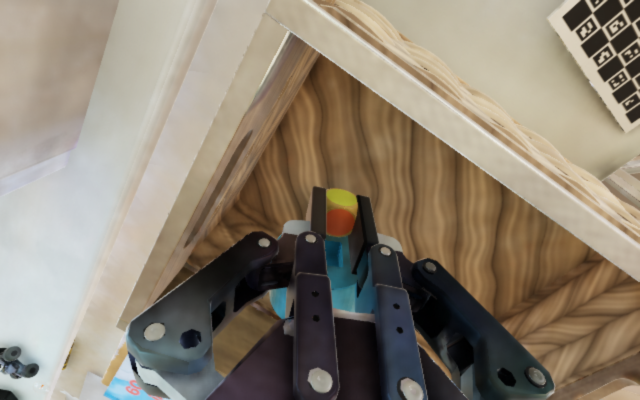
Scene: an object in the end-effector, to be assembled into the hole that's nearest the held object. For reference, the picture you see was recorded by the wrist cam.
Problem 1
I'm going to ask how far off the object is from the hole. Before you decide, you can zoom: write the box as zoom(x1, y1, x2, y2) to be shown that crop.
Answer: zoom(280, 180, 410, 310)
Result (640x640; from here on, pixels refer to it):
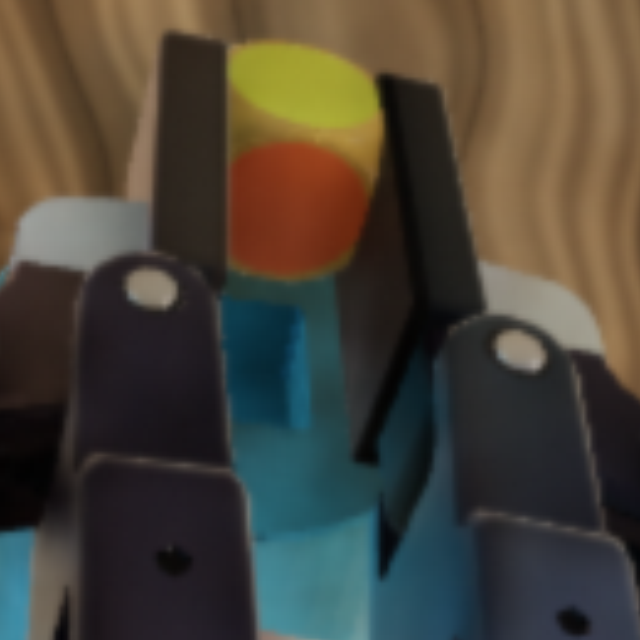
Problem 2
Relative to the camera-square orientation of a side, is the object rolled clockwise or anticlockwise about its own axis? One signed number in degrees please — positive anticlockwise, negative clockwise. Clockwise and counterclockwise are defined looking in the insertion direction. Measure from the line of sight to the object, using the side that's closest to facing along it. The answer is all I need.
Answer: 11
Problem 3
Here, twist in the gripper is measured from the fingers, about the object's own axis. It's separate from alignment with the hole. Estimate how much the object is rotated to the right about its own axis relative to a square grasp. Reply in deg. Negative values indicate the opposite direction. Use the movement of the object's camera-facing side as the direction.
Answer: 0
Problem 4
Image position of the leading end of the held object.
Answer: (262, 230)
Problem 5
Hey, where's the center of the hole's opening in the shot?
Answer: (215, 353)
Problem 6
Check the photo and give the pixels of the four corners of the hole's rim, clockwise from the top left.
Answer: (126, 283), (304, 307), (312, 430), (116, 405)
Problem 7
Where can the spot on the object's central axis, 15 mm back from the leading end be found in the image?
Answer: (294, 117)
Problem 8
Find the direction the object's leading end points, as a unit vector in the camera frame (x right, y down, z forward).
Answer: [-0.21, 0.84, 0.50]
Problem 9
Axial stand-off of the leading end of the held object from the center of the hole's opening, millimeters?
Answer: 18.9 mm
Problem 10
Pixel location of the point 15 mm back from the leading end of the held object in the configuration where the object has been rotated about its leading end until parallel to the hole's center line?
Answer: (286, 117)
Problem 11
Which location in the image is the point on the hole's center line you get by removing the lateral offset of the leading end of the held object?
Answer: (241, 223)
